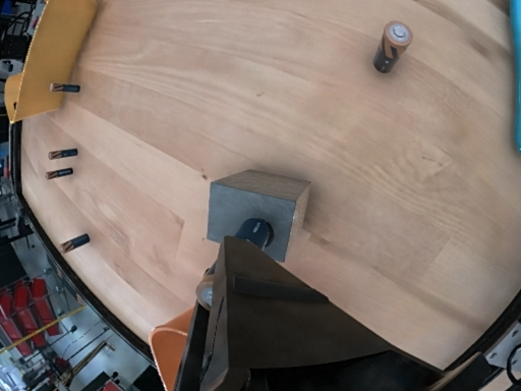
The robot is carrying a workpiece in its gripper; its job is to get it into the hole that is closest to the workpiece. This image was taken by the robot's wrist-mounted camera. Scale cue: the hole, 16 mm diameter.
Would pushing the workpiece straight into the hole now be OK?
Not yet. Tilt the workpiece's tail end 6.0° left and 4.4° up in the image, pivoting on its leading end. Move the workpiece 0.0026 m down in the image. Then guide it straight in.

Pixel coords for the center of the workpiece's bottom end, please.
[255, 231]

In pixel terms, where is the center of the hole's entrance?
[258, 233]

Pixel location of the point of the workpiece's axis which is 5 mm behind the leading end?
[252, 235]

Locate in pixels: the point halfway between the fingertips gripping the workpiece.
[228, 259]

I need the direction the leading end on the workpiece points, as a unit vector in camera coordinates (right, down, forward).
[0.23, -0.30, 0.93]

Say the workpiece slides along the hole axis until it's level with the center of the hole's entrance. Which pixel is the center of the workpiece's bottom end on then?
[257, 228]

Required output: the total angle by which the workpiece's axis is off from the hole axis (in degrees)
7.5°
